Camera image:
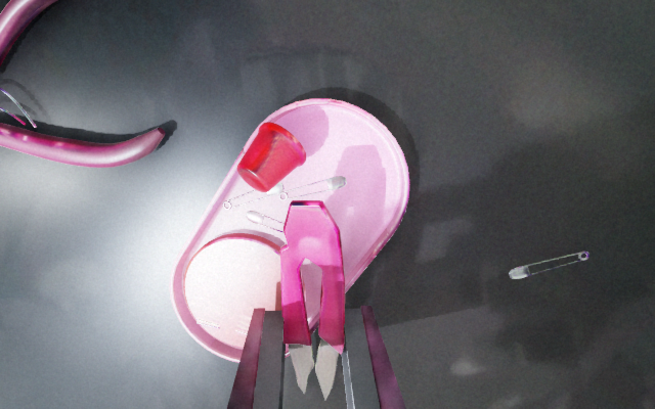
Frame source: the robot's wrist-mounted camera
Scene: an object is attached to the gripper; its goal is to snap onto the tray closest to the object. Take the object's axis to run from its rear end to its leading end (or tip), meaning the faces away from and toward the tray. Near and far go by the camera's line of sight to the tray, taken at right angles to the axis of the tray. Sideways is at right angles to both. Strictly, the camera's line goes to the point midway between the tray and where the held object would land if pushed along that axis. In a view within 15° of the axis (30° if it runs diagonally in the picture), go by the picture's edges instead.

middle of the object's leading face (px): (314, 311)
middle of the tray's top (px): (279, 246)
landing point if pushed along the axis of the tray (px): (319, 295)

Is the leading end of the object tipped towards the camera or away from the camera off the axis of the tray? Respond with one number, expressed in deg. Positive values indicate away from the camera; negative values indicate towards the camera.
-12

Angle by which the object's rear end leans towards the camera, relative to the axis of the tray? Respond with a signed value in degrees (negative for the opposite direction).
-12

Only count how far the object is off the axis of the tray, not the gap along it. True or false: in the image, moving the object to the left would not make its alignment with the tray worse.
True

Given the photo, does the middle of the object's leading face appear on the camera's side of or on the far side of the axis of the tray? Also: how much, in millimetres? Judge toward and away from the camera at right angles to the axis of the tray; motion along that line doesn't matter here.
far side, 13 mm

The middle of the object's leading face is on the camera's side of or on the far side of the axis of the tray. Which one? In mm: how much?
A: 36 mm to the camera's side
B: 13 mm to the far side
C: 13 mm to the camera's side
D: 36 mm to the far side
B
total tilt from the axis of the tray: 13°
